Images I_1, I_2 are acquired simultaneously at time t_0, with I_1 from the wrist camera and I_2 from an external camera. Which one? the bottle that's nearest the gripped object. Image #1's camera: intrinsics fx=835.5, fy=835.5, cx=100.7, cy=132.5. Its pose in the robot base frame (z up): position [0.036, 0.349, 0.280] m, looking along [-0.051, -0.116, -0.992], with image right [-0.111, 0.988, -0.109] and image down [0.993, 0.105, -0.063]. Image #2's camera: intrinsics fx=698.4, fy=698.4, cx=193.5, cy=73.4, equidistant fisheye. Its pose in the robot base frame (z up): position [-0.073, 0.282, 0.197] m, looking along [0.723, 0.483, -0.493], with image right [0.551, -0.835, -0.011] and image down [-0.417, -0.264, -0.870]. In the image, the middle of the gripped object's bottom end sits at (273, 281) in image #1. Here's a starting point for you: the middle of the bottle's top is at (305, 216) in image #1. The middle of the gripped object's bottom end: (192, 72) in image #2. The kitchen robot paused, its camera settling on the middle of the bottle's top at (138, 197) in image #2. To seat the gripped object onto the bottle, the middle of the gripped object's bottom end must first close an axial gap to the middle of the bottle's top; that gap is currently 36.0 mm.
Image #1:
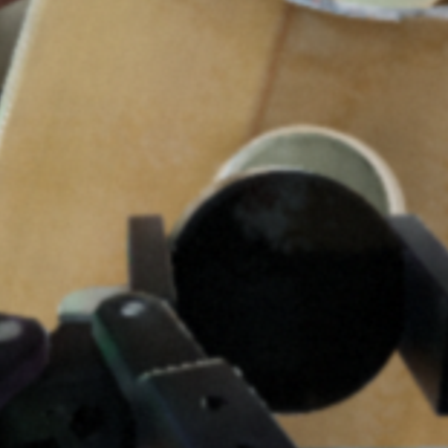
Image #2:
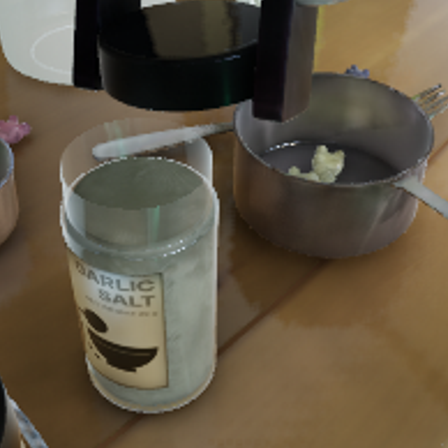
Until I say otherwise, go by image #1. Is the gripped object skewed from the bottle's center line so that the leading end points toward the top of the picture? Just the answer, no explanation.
yes

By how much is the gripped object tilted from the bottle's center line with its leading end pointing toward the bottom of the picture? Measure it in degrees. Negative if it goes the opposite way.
-4

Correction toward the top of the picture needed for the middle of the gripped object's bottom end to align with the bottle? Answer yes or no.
yes

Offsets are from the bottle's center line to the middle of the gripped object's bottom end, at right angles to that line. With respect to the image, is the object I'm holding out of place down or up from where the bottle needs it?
down

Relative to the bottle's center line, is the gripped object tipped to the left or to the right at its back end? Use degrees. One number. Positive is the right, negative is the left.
+6
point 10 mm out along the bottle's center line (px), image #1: (311, 217)
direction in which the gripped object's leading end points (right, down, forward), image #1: [0.00, -0.01, 1.00]
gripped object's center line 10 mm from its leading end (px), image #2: (188, 34)
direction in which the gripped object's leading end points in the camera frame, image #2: [0.08, 0.92, 0.39]
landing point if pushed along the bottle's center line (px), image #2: (193, 185)
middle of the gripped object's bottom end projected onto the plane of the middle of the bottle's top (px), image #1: (259, 264)

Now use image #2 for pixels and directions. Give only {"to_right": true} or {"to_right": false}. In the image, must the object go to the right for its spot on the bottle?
{"to_right": false}

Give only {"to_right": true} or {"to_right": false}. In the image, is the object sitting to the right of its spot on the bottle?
{"to_right": true}

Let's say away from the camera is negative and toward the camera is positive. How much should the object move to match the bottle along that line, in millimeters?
+4.3 mm

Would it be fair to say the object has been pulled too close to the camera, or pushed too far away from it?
pushed

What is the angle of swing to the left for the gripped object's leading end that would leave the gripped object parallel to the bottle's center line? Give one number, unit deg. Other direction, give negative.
+3

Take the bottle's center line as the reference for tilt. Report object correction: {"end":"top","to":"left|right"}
{"end":"top","to":"right"}
